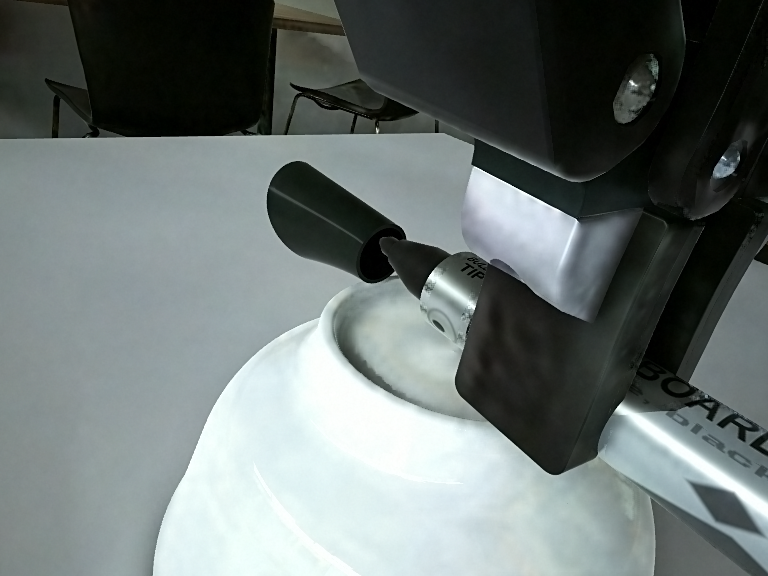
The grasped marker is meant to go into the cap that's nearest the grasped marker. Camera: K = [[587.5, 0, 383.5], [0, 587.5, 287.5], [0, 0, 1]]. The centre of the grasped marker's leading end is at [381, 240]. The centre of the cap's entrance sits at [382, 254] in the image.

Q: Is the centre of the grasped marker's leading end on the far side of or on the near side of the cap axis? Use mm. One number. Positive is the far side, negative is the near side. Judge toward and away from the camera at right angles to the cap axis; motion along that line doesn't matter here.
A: -11
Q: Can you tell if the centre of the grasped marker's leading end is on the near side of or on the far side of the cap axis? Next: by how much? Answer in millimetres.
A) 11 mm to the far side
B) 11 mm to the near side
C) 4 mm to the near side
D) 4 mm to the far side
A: B
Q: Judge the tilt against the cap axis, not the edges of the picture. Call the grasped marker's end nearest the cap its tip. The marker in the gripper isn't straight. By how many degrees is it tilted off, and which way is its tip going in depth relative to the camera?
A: 6°, tip away from the camera
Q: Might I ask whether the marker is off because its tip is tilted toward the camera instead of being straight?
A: No
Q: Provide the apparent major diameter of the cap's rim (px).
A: 57 px
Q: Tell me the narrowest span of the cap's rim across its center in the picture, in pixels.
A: 37 px
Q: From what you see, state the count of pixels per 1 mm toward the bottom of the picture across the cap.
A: 4.2
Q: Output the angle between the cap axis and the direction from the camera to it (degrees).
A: 50°
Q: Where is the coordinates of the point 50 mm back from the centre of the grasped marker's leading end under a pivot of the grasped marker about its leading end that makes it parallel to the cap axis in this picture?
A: [579, 366]
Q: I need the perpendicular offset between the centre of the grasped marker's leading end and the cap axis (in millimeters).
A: 11 mm
